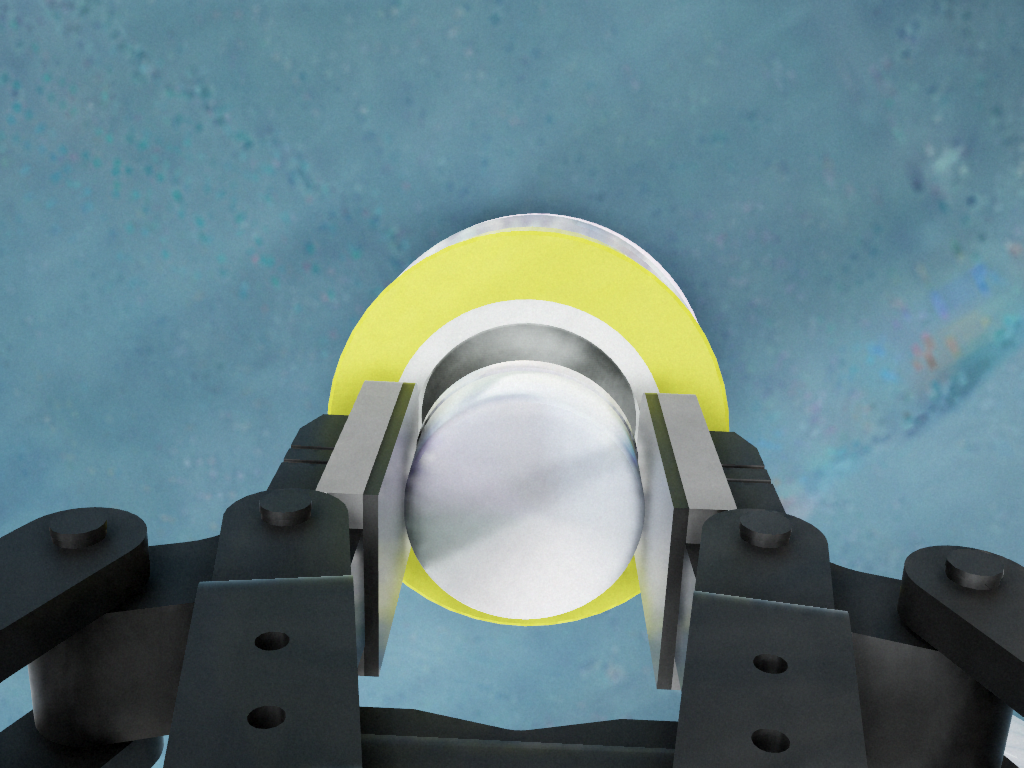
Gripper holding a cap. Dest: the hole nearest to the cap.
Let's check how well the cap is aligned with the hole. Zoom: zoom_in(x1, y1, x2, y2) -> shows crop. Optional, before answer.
zoom_in(360, 228, 900, 768)
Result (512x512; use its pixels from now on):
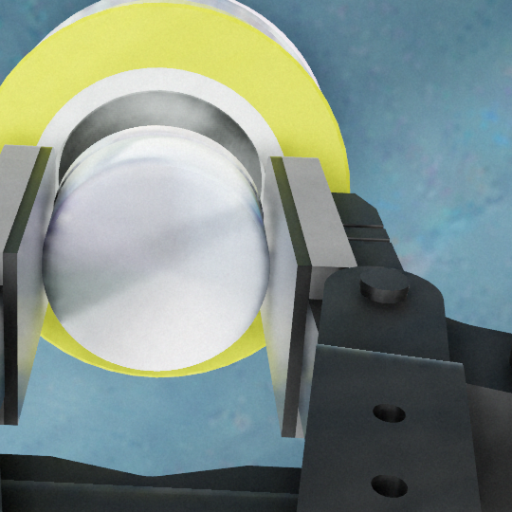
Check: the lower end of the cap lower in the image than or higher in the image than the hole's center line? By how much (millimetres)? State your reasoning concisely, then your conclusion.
Leading end at [158, 220], hole at [158, 195]
Gap along the axis ≈ 2.1 mm
Pushed straight in, it lands at [158, 217]
Its miss has a component of 21.6 px toward the bottom of the picture
Scale that way ≈ 6.65 px/mm
Offset = 21.6 / 6.65 = 3.2 mm
Answer: 3.2 mm lower
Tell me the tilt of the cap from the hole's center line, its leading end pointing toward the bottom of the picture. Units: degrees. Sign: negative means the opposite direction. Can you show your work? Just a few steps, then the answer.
Leading end at [158, 220]
10 mm back along its center line: [156, 245]
If it were straight, that would be at [156, 235]
The difference has a component of 10.1 px toward the bottom of the picture
At about 7.11 px/mm, that's 10.1 / 7.11 = 1.4 mm
Its rear end leans asin(1.4 / 10) = 8° that way, so its leading end points toward the top of the picture
Answer: -8
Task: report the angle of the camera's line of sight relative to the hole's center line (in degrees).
11
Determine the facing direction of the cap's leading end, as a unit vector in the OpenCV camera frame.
[0.03, -0.29, 0.96]
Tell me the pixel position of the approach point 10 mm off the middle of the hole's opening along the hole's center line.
[156, 209]
